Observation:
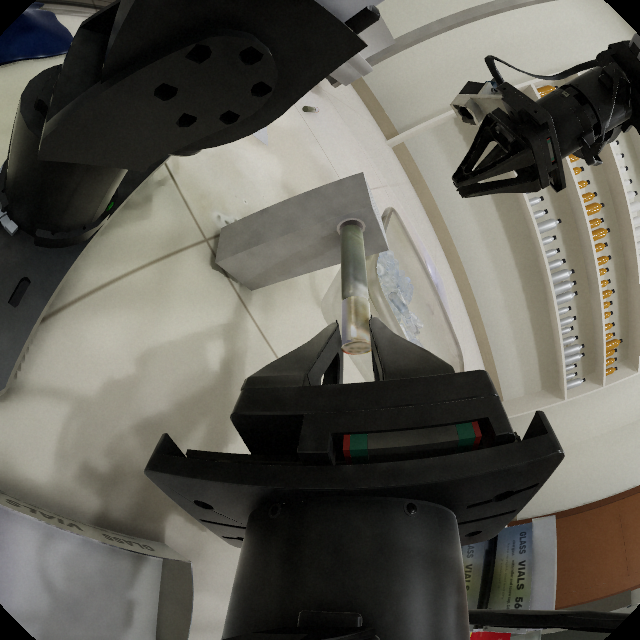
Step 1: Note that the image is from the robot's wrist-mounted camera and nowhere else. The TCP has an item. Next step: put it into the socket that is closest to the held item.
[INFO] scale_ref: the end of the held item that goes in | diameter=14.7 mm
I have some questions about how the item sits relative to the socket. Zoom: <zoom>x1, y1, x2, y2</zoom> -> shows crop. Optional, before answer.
<zoom>290, 170, 420, 300</zoom>
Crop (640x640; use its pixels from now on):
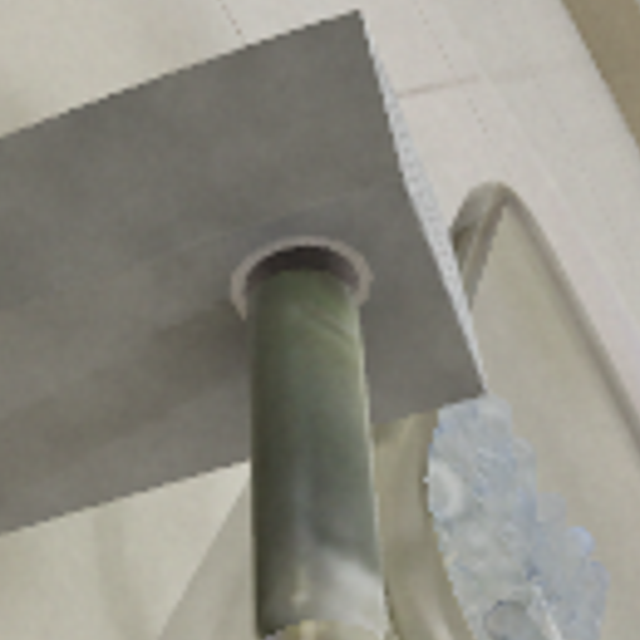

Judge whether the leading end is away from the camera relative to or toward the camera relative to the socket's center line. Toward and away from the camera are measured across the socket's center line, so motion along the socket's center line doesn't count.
away

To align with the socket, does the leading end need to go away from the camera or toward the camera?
toward

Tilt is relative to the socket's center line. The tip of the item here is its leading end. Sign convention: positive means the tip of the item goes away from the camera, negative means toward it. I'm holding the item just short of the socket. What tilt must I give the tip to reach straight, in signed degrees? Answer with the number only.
-6

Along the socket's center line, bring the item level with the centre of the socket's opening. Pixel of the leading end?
[300, 298]

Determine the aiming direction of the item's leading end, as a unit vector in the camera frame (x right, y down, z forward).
[0.03, -0.86, 0.51]

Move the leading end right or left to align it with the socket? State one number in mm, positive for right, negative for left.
0.3

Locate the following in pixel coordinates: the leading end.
[301, 305]

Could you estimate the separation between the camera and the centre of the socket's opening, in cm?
19.2 cm

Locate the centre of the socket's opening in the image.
[300, 286]

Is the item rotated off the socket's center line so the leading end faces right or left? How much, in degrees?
4 deg right

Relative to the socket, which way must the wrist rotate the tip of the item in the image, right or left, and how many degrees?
Left, 4 degrees

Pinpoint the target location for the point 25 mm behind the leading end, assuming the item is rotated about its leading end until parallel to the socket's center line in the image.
[325, 457]

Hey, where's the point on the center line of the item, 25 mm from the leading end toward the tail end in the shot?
[310, 445]
